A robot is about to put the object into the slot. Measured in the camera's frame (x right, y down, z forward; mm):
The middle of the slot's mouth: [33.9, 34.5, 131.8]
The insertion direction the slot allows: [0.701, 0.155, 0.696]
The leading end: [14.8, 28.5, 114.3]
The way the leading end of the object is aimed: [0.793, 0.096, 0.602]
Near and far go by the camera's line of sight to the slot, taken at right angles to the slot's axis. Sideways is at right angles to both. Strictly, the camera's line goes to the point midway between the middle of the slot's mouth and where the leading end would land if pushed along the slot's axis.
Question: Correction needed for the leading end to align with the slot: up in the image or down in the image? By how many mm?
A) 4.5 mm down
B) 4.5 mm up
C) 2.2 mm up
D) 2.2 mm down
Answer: D
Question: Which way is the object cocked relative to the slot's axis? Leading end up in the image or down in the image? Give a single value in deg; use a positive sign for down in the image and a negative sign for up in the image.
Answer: -2
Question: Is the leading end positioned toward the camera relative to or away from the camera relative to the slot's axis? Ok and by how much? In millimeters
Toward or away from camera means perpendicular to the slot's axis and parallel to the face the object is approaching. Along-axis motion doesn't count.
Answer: 0.6 mm away
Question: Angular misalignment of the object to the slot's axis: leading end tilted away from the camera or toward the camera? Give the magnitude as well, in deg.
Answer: 8° toward
